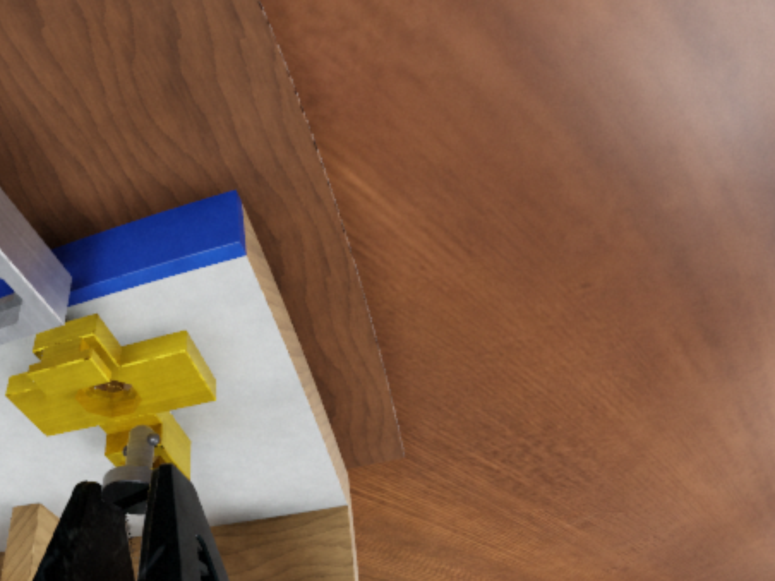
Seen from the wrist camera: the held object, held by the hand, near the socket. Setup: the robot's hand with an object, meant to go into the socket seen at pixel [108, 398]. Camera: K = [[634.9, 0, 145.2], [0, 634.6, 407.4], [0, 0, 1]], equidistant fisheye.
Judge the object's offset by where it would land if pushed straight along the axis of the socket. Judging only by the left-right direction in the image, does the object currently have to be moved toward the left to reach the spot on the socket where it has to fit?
Yes

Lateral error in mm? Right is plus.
9 mm

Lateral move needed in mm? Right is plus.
-9 mm

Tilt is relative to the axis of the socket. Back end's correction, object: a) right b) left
a

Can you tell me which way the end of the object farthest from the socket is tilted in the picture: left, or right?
Left

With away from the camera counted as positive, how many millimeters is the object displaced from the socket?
-3 mm

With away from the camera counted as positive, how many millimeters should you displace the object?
3 mm

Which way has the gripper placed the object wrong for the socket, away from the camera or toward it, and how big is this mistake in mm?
Toward the camera, 3 mm.
